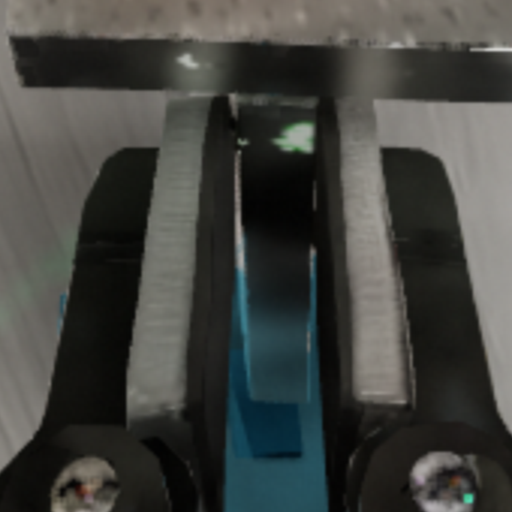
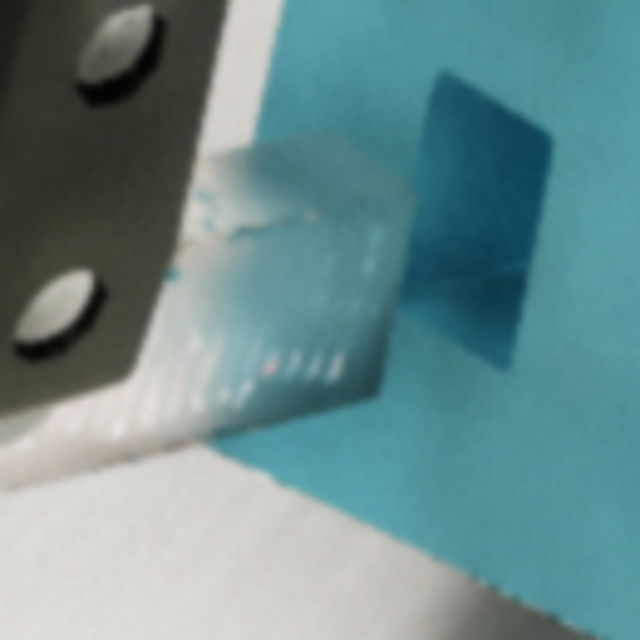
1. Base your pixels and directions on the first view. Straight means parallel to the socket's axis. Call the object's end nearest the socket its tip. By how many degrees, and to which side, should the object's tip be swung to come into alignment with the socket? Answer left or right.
6 degrees, right

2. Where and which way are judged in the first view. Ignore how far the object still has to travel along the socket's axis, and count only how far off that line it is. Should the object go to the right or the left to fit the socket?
It should go to the left.

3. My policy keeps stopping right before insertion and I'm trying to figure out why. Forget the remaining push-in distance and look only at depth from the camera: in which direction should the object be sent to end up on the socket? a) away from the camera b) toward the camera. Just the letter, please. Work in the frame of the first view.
b

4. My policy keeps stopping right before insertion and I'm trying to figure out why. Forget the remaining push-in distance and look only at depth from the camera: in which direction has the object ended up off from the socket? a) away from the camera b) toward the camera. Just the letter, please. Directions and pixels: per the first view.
a
